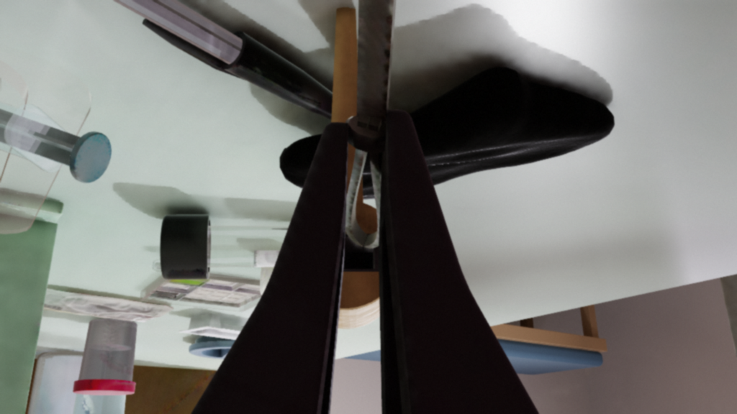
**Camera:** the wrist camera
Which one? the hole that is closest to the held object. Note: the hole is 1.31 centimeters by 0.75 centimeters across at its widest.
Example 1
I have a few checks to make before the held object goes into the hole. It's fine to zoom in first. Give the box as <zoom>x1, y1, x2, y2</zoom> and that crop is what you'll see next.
<zoom>270, 140, 420, 290</zoom>
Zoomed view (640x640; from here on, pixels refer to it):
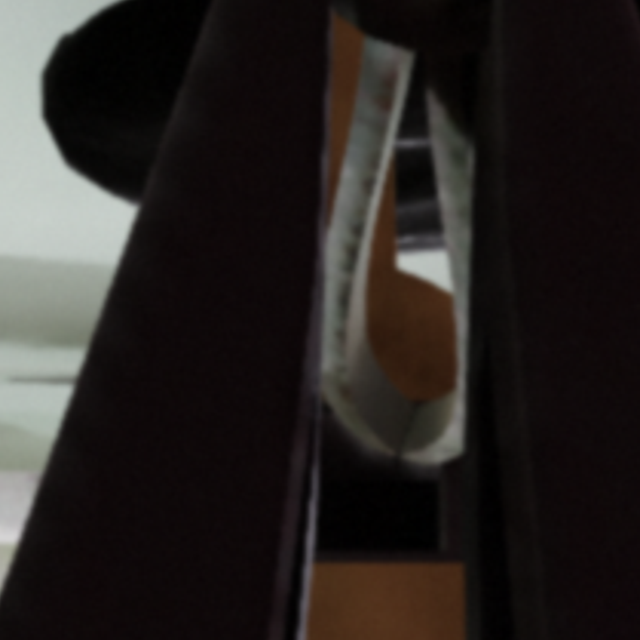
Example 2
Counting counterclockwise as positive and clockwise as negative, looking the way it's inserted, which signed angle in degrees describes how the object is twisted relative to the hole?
-19°
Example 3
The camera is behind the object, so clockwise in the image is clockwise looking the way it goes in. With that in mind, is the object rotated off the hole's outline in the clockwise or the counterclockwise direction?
It's rotated off in the clockwise direction.
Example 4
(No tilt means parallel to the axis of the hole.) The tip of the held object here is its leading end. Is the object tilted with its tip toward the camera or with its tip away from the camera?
It's tilted 7° with its tip toward the camera.
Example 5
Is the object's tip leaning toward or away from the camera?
It's leaning toward the camera.
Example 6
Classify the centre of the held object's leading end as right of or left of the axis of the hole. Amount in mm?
right, 4.4 mm
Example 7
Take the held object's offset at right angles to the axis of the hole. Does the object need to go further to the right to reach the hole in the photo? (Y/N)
N
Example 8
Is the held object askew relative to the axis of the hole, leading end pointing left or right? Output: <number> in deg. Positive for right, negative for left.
0
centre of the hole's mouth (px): x=320, y=481
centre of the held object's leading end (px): x=407, y=431
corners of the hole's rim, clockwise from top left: x=196, y=413, x=444, y=412, x=446, y=550, x=193, y=551
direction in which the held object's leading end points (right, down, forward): [-0.02, 0.48, 0.88]
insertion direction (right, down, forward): [-0.02, 0.36, 0.93]
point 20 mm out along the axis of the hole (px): x=314, y=351
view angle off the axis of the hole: 17°
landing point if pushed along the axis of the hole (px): x=405, y=476
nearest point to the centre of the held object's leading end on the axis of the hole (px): x=318, y=436
